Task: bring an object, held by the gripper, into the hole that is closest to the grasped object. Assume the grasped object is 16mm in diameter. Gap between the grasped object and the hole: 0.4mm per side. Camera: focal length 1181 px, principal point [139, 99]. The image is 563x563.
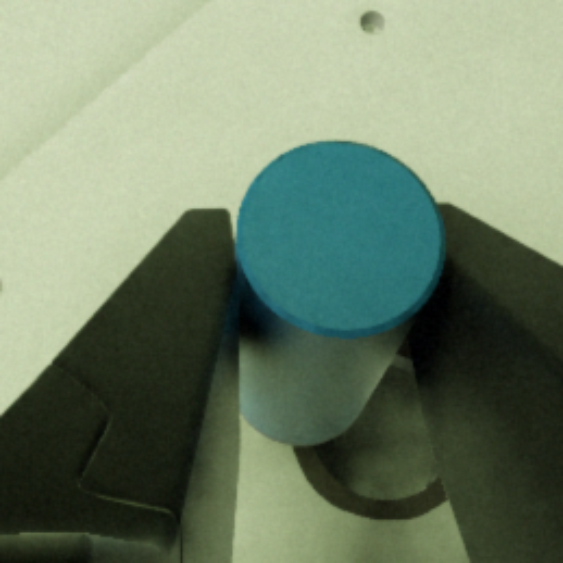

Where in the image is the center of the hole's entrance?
[381, 423]
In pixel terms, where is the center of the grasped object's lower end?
[297, 374]
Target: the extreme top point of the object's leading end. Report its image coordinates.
[293, 306]
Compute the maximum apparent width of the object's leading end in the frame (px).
145 px
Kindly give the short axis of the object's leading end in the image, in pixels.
137 px
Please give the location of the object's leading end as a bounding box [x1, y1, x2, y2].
[227, 306, 368, 447]
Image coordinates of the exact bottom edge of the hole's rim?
[387, 500]
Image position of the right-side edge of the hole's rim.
[456, 422]
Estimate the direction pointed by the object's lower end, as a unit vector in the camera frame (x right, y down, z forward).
[0.05, 0.43, 0.90]
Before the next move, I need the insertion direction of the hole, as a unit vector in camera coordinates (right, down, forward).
[0.08, 0.38, 0.92]
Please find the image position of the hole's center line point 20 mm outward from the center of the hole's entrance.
[402, 399]
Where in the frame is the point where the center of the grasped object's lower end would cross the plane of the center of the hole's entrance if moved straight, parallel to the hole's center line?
[295, 384]
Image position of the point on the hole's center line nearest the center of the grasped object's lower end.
[388, 415]
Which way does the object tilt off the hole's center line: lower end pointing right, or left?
Left
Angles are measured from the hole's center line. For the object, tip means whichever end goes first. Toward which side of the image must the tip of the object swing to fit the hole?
Right
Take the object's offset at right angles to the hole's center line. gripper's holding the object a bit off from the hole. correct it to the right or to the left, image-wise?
to the right
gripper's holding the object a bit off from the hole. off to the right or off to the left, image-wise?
to the left
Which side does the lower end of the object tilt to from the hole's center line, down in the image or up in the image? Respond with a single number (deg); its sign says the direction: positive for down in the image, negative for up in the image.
3
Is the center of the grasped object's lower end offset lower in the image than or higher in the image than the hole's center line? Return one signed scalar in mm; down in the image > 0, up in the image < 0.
-4.6
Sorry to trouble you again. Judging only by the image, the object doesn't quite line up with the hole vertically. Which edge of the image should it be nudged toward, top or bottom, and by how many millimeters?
Bottom, 4.6 mm
